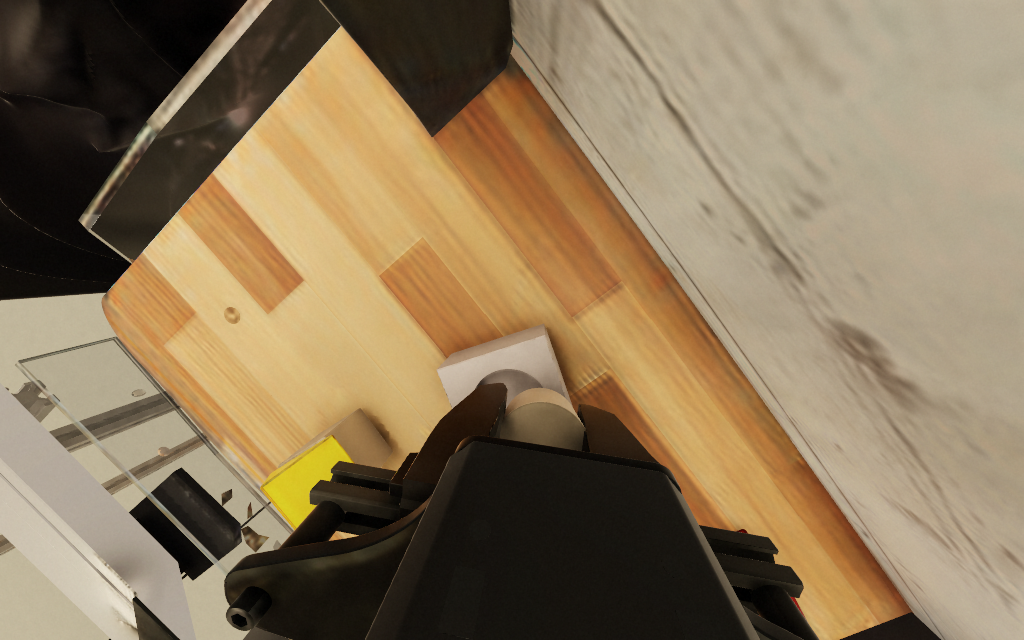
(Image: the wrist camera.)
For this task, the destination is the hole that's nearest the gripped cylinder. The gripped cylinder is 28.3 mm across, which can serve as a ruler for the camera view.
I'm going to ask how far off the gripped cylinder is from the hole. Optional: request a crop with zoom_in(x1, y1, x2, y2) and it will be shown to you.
zoom_in(430, 310, 650, 530)
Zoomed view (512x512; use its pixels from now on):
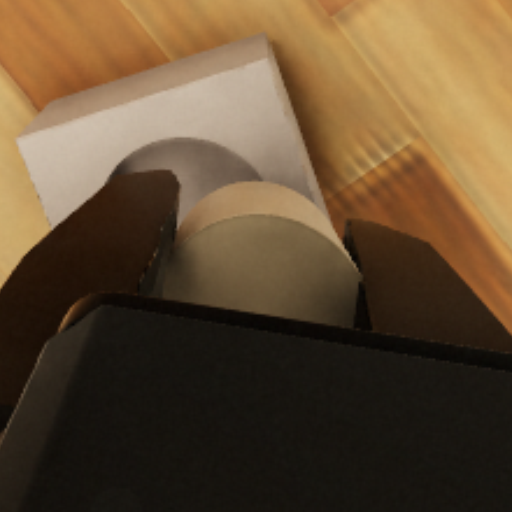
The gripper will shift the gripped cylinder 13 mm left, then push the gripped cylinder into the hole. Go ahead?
Not yet. Swing the gripped cylinder's back end 15° to the far side, pivoting on its leading end. Then make that move, and guide it straight in.
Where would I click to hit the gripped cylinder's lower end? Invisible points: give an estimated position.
(255, 268)
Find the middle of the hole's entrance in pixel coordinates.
(185, 223)
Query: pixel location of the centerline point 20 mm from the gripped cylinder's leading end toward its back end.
(258, 307)
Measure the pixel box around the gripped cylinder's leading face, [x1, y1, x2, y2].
[169, 180, 343, 358]
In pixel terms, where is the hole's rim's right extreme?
(276, 234)
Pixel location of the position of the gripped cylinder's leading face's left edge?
(169, 257)
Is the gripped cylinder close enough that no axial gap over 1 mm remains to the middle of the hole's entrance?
No
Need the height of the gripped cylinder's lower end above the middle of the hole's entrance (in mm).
12 mm
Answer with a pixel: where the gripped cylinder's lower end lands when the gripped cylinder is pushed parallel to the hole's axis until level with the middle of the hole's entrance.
(255, 234)
